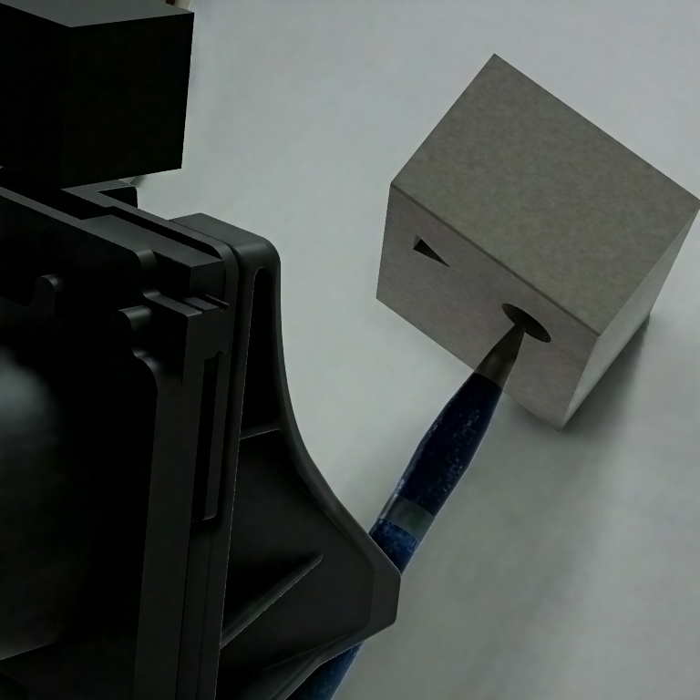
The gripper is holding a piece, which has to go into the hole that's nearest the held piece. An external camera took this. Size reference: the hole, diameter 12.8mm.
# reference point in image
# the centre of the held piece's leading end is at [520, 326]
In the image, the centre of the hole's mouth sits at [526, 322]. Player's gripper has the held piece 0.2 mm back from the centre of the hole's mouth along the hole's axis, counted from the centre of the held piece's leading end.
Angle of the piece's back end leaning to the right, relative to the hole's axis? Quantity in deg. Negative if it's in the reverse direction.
7

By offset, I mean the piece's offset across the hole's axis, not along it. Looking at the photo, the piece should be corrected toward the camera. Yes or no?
Yes

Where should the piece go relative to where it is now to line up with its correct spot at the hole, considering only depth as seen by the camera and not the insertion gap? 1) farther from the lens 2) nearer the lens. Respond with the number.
2

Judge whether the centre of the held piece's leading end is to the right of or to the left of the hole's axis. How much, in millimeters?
left, 0.5 mm

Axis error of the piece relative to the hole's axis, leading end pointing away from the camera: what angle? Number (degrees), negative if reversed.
-2
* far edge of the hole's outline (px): [521, 329]
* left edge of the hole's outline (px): [502, 304]
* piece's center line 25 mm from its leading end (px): [461, 425]
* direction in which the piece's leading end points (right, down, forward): [0.51, -0.84, 0.19]
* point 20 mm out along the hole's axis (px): [470, 395]
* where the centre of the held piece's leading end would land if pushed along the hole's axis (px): [521, 325]
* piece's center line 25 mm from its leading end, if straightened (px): [450, 416]
